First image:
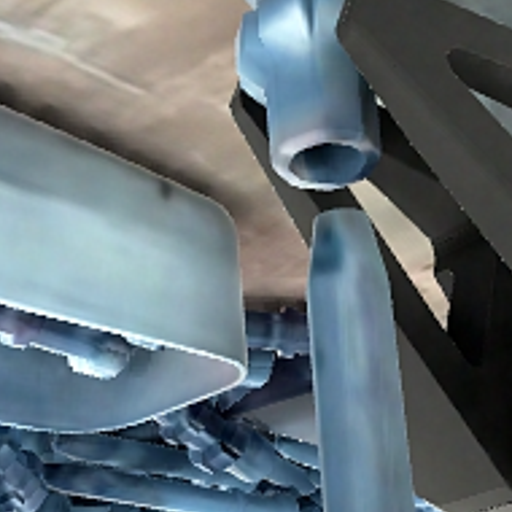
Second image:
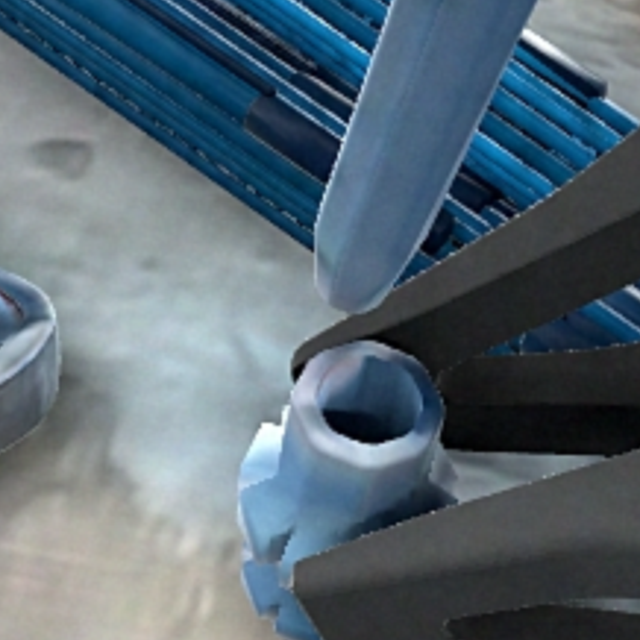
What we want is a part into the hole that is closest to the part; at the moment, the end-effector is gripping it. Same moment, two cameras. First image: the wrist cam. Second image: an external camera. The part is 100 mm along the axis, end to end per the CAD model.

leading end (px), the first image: (340, 217)
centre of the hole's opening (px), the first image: (327, 163)
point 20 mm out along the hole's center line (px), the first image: (341, 297)
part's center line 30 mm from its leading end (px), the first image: (364, 456)
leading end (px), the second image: (350, 282)
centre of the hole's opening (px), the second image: (369, 399)
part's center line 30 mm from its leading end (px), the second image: (432, 87)
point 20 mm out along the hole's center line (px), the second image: (399, 271)
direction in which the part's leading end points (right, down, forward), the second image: [-0.26, 0.44, 0.86]
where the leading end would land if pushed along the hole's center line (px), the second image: (335, 356)
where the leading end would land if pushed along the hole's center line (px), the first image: (332, 139)
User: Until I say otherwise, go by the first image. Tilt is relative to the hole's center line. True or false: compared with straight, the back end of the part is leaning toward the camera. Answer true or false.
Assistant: false
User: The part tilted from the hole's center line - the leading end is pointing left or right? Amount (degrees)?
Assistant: right, 1°
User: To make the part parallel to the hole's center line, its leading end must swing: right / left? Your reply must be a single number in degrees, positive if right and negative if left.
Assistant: -1
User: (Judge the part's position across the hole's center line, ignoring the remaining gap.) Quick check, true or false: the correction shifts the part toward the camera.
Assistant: False
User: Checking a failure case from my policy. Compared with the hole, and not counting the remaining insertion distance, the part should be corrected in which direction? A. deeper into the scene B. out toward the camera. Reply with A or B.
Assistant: A
